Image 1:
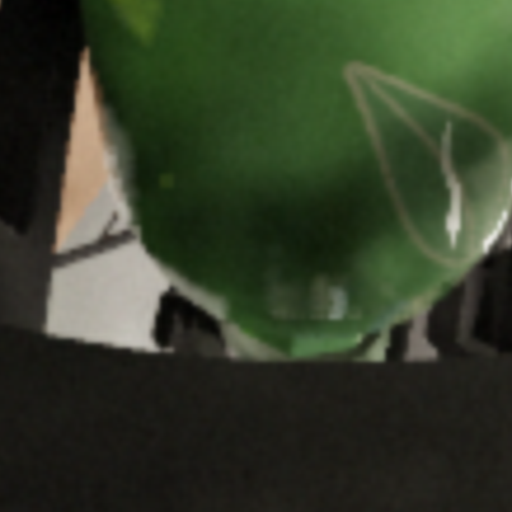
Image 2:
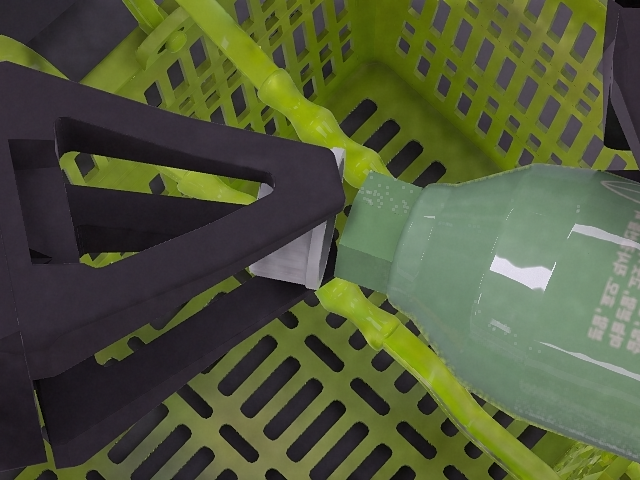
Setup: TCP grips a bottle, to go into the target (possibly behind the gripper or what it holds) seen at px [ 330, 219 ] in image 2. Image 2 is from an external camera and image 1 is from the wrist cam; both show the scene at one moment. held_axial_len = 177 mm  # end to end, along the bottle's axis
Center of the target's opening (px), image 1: x=307, y=308
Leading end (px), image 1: x=306, y=299
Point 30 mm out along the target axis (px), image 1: x=293, y=253
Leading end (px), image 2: x=355, y=224
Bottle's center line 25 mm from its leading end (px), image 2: x=460, y=260
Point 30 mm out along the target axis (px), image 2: x=462, y=245
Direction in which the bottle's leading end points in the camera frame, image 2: [-0.93, -0.32, 0.19]
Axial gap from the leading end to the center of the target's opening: 5.8 mm
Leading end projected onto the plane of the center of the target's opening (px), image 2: x=330, y=219
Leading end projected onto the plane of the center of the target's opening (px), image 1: x=309, y=308
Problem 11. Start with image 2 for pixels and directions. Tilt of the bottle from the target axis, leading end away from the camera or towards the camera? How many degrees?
8 degrees away
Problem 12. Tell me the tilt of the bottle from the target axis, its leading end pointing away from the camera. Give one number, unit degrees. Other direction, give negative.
8
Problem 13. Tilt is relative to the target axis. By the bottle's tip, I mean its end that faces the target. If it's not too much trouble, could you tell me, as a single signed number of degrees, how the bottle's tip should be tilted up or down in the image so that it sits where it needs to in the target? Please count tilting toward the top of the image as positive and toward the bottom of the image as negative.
-8°
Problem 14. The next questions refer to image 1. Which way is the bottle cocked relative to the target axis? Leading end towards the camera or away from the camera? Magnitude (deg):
8 degrees towards
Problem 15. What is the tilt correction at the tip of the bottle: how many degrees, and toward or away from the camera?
8° away from the camera
